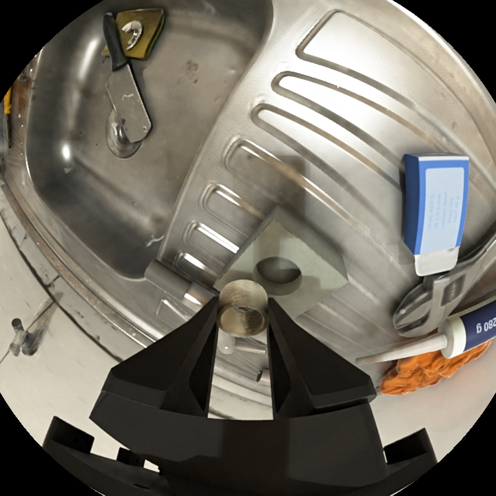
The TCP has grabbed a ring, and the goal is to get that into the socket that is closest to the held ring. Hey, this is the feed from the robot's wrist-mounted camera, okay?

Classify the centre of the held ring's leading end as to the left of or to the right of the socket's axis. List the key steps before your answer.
Leading end at (243, 297), socket at (276, 277)
Gap along the axis ≈ 11.4 mm
Pushed straight in, it lands at (247, 285)
Its miss has a component of 25.8 px left
Scale that way ≈ 1.56 px/mm
Offset = 25.8 / 1.56 = 16.5 mm
Final answer: left
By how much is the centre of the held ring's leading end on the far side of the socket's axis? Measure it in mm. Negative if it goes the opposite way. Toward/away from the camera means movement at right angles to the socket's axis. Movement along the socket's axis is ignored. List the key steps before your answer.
Leading end at (243, 297), socket at (276, 277)
Gap along the axis ≈ 11.4 mm
Pushed straight in, it lands at (247, 285)
Its miss has a component of 15.5 px to the far side
Scale that way ≈ 1.15 px/mm
Offset = 15.5 / 1.15 = 13.5 mm
Final answer: 13.5
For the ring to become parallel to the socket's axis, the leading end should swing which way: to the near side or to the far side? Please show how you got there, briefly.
If it were straight, the ring would be seen about 48° from end-on
It's seen about 42° from end-on
Its rear end leans 48 - 42 = 6° to the near side, so its leading end points to the far side
Final answer: near side
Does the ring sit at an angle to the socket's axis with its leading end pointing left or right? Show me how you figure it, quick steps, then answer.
Leading end at (243, 297)
20 mm back along its center line: (242, 321)
If it were straight, that would be at (234, 322)
The difference has a component of 7.7 px right
At about 1.82 px/mm, that's 7.7 / 1.82 = 4.2 mm
Its rear end leans asin(4.2 / 20) = 12° that way, so its leading end points left
Final answer: left
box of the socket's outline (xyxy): [252, 256, 302, 295]
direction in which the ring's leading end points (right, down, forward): [0.01, -0.46, 0.89]
